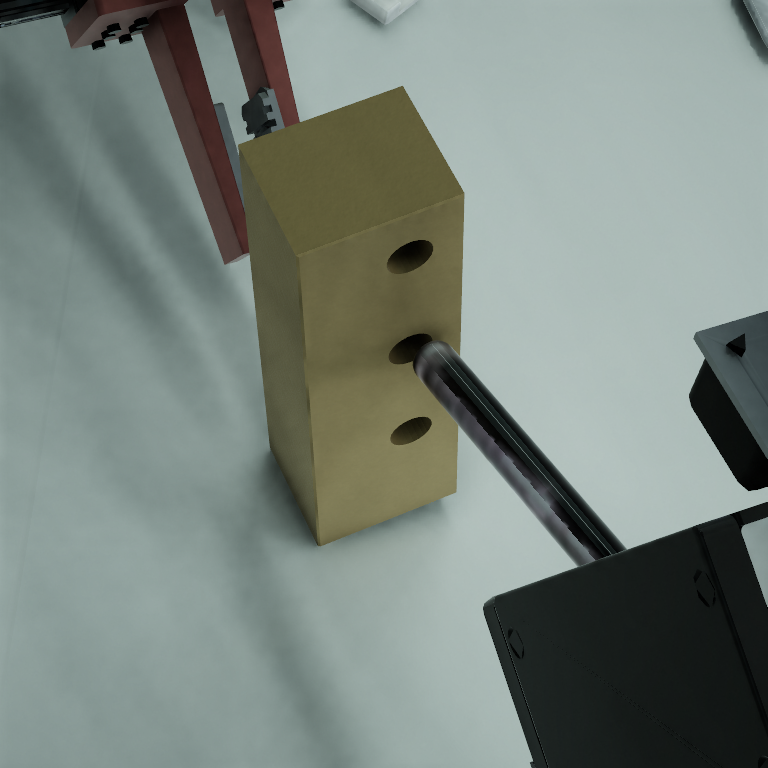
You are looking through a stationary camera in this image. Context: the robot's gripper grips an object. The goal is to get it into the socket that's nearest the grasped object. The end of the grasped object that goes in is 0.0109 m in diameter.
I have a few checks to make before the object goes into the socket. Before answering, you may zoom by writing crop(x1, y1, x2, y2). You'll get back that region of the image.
crop(310, 280, 540, 510)
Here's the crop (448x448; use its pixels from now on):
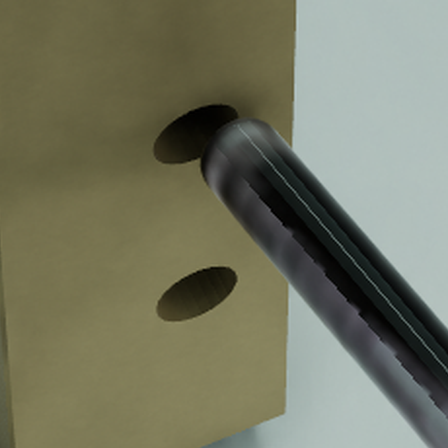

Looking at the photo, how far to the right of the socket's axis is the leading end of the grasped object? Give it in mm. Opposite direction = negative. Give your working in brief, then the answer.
Leading end at (233, 148), socket at (195, 134)
Gap along the axis ≈ 3.7 mm
Pushed straight in, it lands at (221, 125)
Its miss has a component of 26.4 px right
Scale that way ≈ 7.95 px/mm
Offset = 26.4 / 7.95 = 3.3 mm
Answer: +3.3

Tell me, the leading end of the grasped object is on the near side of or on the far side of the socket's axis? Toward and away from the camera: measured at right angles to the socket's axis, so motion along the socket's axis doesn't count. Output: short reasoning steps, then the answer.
Leading end at (233, 148), socket at (195, 134)
Gap along the axis ≈ 3.7 mm
Pushed straight in, it lands at (221, 125)
Its miss has a component of 4.4 px to the far side
Scale that way ≈ 3.91 px/mm
Offset = 4.4 / 3.91 = 1.1 mm
Answer: far side

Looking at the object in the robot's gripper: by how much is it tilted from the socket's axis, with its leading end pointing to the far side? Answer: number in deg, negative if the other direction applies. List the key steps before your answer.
If it were straight, the object would be seen about 61° from end-on
It's seen about 44° from end-on
Its tail end leans 61 - 44 = 17° to the near side, so its leading end points to the far side
Answer: +17

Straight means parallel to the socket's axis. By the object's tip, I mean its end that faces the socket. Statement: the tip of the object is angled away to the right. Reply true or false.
false

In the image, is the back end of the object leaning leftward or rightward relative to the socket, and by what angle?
Rightward, 8°

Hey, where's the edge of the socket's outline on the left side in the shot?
(154, 156)

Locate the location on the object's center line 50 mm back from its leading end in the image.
(425, 373)

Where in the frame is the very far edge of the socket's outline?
(206, 154)

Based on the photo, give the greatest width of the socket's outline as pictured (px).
94 px

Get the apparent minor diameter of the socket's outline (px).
46 px

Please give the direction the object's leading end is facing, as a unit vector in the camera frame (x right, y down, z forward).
[-0.44, -0.54, 0.72]

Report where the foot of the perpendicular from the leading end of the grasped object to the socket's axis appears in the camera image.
(207, 157)

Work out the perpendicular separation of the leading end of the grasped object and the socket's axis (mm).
3.5 mm

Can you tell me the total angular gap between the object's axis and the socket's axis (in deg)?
19°
